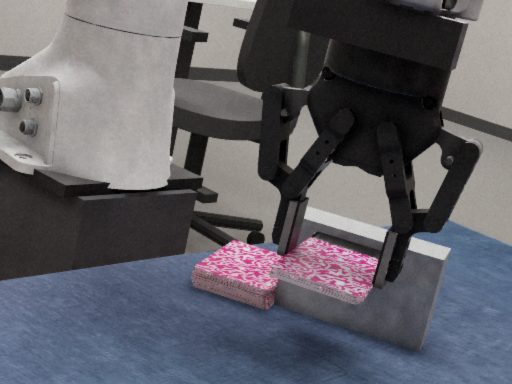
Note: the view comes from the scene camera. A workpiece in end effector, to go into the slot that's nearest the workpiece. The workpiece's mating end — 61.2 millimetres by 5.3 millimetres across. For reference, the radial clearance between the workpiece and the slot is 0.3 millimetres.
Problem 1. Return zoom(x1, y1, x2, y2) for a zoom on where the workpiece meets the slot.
zoom(290, 190, 450, 350)
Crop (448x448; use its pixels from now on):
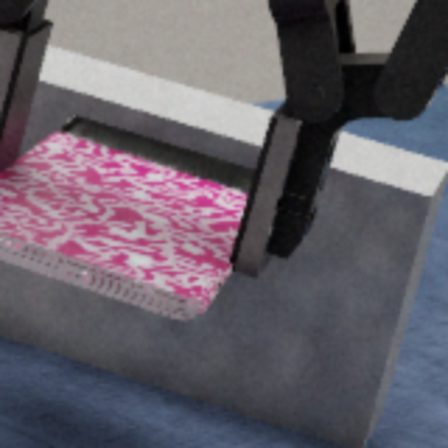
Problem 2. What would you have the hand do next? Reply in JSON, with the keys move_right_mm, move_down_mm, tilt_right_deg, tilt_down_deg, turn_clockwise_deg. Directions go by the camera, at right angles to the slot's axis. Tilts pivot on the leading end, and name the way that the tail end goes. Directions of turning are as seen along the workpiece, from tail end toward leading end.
{"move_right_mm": -0.3, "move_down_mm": 0.5, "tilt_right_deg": -1, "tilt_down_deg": 0, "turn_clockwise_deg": -1}
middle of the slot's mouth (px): (180, 158)
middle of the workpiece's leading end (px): (162, 175)
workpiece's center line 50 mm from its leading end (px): (112, 225)
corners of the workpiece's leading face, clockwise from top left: (56, 130), (275, 200), (269, 220), (51, 149)
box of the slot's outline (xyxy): [61, 114, 301, 201]
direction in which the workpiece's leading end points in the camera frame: [0.31, -0.17, 0.93]
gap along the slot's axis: 19.7 mm
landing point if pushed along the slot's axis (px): (181, 156)
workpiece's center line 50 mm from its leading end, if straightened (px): (110, 226)
